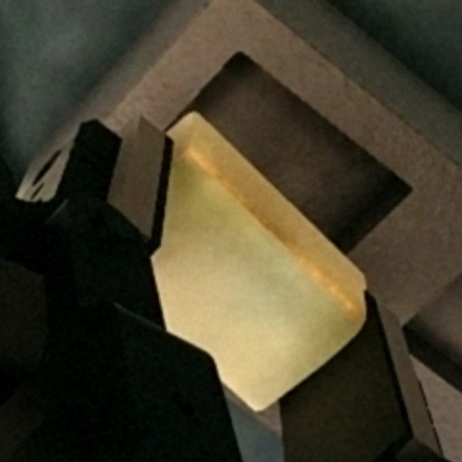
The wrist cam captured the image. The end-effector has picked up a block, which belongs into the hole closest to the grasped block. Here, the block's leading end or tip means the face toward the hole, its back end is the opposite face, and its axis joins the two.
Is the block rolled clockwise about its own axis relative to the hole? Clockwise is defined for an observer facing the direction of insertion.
Yes

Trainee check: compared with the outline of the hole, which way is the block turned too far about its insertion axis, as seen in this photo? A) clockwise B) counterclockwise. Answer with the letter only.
A

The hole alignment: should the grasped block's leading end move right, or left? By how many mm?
Right, 8.6 mm

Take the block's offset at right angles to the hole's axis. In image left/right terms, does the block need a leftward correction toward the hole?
No

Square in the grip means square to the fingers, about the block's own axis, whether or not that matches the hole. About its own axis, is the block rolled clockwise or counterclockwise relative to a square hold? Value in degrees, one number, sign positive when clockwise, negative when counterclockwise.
6

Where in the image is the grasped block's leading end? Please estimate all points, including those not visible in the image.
(227,234)

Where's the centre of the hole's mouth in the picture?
(279,171)

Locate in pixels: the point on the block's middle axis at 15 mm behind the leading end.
(223,286)

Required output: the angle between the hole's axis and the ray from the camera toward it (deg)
29°

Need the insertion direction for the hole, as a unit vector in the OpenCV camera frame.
[0.02, -0.32, 0.95]

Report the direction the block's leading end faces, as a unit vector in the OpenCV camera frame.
[0.02, -0.30, 0.95]

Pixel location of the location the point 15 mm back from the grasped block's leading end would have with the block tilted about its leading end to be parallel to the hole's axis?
(223,287)

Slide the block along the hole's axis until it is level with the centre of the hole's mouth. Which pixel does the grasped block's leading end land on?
(233,168)

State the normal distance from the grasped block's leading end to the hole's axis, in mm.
8.6 mm
